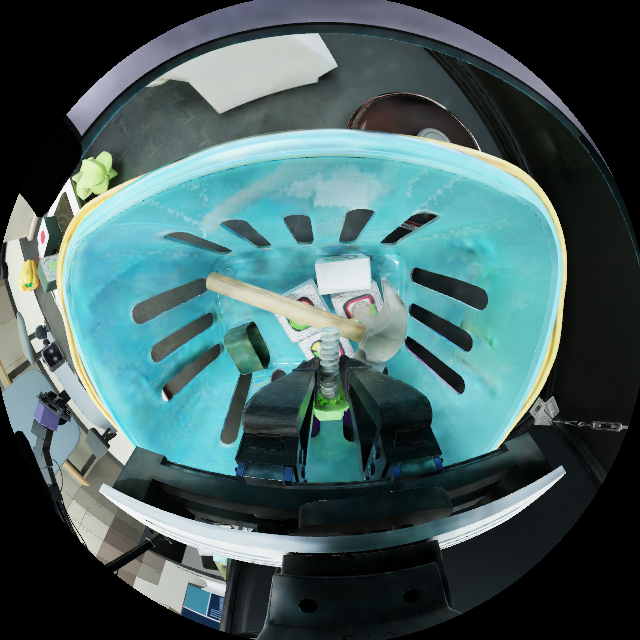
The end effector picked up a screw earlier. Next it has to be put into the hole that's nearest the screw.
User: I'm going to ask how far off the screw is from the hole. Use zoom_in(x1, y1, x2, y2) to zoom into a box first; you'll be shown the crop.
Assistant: zoom_in(210, 290, 430, 510)
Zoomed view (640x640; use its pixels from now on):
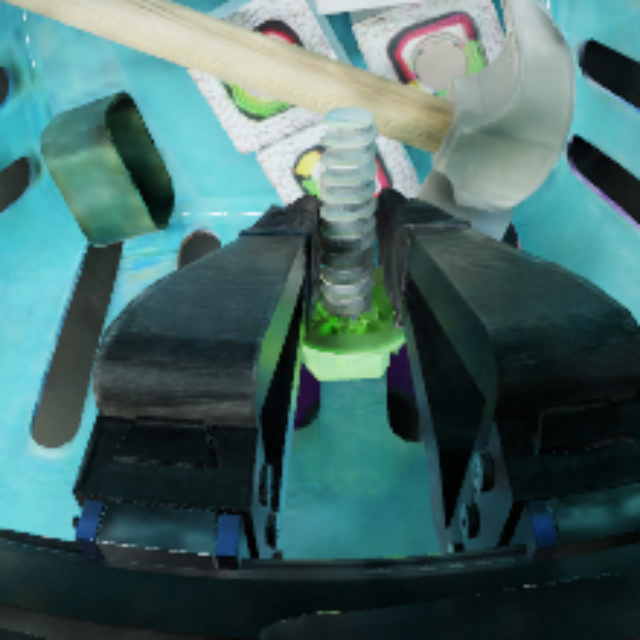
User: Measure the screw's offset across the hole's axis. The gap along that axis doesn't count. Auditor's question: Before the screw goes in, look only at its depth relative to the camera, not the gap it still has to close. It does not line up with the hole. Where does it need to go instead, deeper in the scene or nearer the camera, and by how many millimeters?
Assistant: Deeper in the scene, 18 mm
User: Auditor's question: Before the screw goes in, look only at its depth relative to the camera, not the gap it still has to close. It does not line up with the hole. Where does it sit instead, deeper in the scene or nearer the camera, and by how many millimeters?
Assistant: Nearer the camera, 18 mm
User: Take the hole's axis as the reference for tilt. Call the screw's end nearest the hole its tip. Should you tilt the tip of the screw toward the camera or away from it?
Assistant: away
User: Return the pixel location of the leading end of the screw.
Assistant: x=346, y=346
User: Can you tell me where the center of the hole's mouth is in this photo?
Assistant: x=366, y=429
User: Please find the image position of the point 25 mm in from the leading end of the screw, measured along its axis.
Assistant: x=347, y=260
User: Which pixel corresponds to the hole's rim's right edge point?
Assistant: x=424, y=429
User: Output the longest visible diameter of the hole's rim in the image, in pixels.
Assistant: 116
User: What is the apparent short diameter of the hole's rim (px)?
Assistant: 86
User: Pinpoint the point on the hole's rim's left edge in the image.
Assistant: x=309, y=428
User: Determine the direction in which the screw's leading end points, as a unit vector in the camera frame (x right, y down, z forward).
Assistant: [0.01, 0.95, 0.32]
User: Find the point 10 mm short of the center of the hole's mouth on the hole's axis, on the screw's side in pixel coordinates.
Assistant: x=367, y=409
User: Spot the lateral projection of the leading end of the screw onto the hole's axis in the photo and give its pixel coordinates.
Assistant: x=371, y=299
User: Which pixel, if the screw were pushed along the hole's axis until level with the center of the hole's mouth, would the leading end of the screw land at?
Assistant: x=345, y=475
